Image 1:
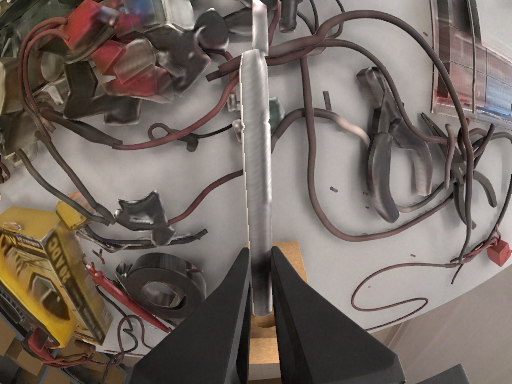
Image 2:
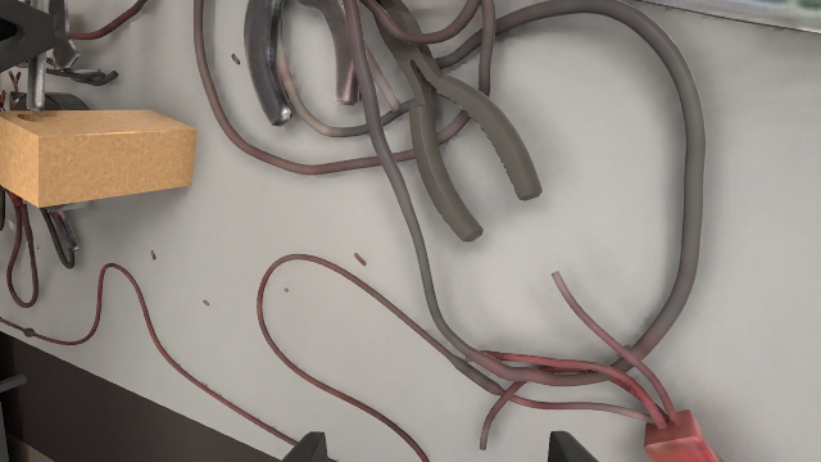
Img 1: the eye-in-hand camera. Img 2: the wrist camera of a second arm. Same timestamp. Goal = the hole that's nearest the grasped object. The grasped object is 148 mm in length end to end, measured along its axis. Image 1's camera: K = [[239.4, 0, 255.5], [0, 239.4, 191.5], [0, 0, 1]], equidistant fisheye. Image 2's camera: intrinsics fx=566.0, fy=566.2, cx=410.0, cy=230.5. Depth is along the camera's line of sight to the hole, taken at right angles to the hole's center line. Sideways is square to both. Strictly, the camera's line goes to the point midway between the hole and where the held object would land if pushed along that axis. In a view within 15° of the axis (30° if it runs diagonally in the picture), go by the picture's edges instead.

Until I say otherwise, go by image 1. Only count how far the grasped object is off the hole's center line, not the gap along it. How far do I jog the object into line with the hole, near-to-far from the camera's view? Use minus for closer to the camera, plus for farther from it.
-2.9 mm

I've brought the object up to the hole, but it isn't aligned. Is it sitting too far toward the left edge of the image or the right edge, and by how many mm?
The left edge, 2.2 mm

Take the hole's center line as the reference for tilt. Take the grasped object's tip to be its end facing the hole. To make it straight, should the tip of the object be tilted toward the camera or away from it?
The tip should be tilted 3° away from the camera.

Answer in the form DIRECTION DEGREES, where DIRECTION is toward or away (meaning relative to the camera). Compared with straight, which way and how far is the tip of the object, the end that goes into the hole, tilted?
toward 3
